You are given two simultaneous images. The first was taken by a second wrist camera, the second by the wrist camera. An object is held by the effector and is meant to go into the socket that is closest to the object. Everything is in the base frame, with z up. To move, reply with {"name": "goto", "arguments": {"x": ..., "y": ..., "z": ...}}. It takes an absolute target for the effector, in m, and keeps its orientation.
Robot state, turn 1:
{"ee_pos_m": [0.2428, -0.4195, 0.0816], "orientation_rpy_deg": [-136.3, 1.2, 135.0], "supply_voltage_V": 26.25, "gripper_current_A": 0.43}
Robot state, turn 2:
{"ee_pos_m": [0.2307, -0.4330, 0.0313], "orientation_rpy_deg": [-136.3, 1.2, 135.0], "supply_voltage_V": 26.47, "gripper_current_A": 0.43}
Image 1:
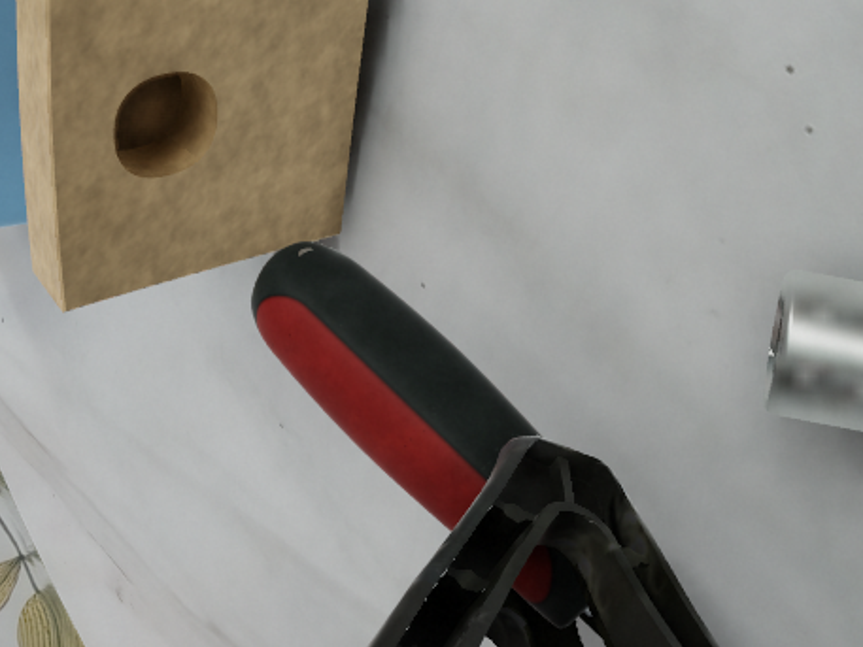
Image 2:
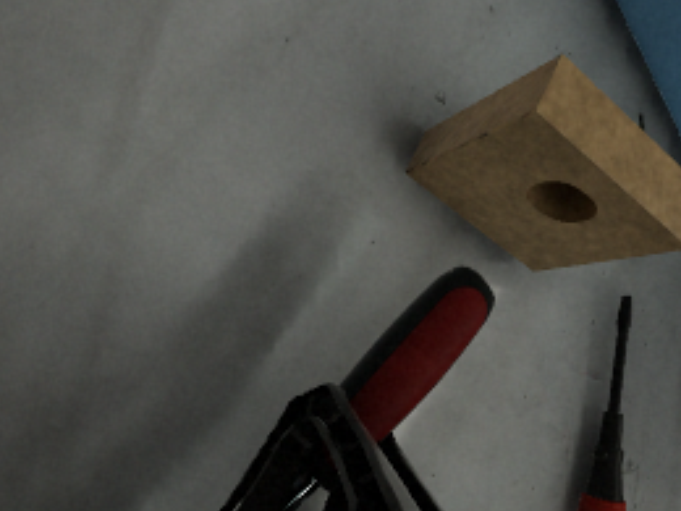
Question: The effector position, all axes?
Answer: [0.2307, -0.4330, 0.0313]
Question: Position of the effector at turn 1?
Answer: [0.2428, -0.4195, 0.0816]
